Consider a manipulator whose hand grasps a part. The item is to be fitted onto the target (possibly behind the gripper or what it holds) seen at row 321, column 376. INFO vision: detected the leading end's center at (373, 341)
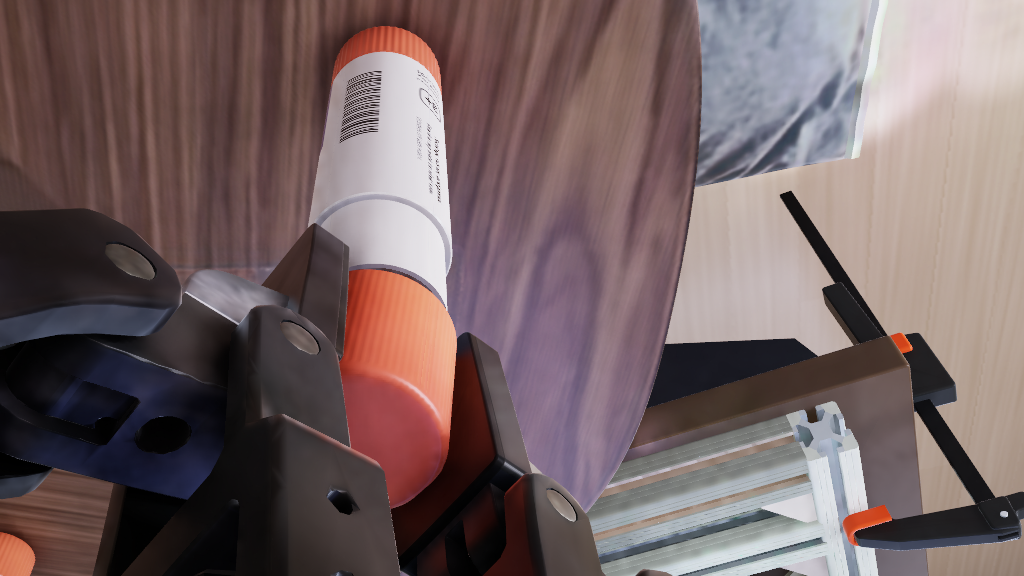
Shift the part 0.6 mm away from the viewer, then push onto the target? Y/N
No. Swing the part's rear end 5.0° to the right and 5.9° away from the viewer, pivoting on its leading end. Then make that move, and slide it straight on.
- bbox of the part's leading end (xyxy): [289, 268, 456, 407]
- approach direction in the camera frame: [-0.09, -0.60, 0.79]
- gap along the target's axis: 5.6 mm
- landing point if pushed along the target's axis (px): (374, 318)
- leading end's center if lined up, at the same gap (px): (375, 343)
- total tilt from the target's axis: 7.7°
